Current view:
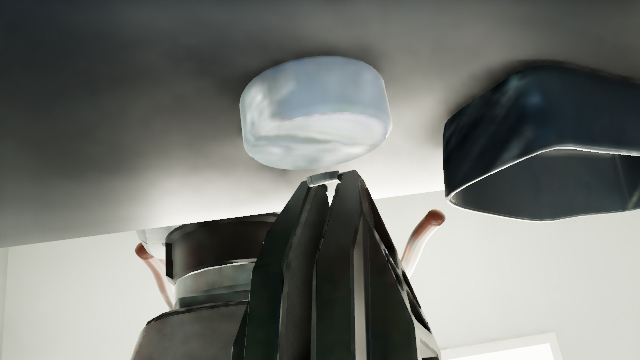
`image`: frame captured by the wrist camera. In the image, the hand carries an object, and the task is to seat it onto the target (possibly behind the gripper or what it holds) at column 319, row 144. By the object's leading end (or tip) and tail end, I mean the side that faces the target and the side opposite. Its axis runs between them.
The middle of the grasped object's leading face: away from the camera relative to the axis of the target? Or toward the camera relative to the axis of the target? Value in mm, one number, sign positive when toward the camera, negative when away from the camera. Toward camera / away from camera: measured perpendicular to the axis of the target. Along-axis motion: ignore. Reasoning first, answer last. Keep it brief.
Leading end at [322, 174], target at [319, 144]
Gap along the axis ≈ 7.8 mm
Pushed straight on, it lands at [317, 144]
Its miss has a component of 0.6 px toward the camera
Scale that way ≈ 1.59 px/mm
Offset = 0.6 / 1.59 = 0.4 mm
Answer: +0.4
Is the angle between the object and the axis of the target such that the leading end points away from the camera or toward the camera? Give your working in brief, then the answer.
If it were straight, the object would be seen about 71° from end-on
It's seen about 88° from end-on
Its tail end leans 88 - 71 = 17° away from the camera, so its leading end points toward the camera
Answer: Toward
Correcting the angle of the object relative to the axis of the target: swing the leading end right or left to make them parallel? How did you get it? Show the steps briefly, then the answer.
Leading end at [322, 174]
10 mm back along its center line: [333, 214]
If it were straight, that would be at [328, 214]
The difference has a component of 4.9 px right
At about 4.25 px/mm, that's 4.9 / 4.25 = 1.2 mm
Its tail end leans asin(1.2 / 10) = 7° that way, so its leading end points left
Answer: Right
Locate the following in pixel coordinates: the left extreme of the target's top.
[247, 155]
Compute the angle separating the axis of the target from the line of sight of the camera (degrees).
67
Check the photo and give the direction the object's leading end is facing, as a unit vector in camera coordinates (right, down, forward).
[-0.27, -0.96, 0.03]
